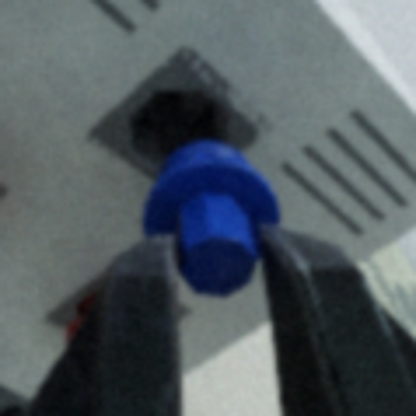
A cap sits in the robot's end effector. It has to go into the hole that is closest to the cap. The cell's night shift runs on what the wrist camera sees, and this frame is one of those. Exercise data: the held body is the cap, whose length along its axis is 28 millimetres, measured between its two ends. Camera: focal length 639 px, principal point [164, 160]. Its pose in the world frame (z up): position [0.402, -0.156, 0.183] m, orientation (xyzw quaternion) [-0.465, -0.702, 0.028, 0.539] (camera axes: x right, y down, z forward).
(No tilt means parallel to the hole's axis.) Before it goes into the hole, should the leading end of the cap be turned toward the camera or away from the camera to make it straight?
toward

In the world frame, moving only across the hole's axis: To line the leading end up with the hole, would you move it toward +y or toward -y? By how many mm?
-y, 4 mm

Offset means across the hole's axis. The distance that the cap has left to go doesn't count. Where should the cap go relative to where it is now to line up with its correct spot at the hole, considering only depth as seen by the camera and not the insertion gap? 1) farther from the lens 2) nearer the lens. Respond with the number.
2

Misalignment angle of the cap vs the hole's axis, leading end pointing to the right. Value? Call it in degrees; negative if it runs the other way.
1

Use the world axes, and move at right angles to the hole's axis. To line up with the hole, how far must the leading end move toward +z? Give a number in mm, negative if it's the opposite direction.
-2

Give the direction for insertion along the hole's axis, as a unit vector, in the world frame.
[-1.00, 0.00, -0.06]

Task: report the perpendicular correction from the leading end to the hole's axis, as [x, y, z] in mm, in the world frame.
[0.1, -4.3, -1.7]
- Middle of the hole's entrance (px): [177, 132]
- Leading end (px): [204, 179]
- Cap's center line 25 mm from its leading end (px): [216, 256]
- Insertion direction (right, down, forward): [-0.06, -0.59, 0.81]
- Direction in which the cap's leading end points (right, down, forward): [-0.02, -0.45, 0.89]
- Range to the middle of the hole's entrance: 13.0 cm
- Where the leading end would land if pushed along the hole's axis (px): [197, 139]
